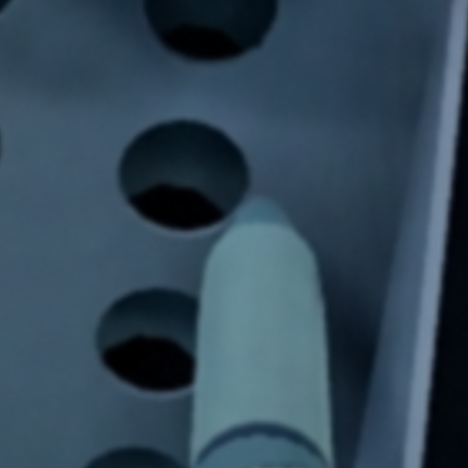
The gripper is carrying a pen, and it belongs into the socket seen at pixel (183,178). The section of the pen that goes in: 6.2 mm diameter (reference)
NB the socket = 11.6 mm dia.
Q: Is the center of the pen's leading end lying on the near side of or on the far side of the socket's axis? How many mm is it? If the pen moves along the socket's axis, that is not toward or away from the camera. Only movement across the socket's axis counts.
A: Far side, 1.6 mm
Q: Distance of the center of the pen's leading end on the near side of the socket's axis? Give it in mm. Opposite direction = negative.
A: -1.6
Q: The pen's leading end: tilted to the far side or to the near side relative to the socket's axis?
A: Far side
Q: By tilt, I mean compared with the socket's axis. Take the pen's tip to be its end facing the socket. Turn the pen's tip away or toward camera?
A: toward
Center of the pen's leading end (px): (261, 206)
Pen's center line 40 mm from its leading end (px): (262, 420)
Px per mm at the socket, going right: 11.3
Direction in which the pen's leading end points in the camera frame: [-0.01, -0.34, 0.94]
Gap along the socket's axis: 1.7 mm
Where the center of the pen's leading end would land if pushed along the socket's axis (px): (261, 197)
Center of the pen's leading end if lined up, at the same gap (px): (183, 187)
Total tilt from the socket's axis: 5 deg
